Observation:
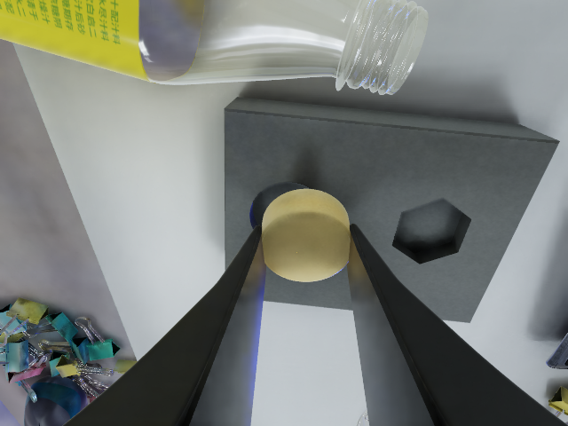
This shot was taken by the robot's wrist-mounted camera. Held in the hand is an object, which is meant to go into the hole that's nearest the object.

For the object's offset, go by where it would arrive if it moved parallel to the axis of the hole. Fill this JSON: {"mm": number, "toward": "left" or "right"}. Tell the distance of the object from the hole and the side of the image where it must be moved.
{"mm": 7, "toward": "left"}
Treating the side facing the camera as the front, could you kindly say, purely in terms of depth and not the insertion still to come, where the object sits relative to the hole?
In front of it
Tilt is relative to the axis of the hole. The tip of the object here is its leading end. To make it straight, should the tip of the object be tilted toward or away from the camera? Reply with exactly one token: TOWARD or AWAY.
AWAY
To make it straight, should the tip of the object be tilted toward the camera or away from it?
The tip should be tilted 7° away from the camera.
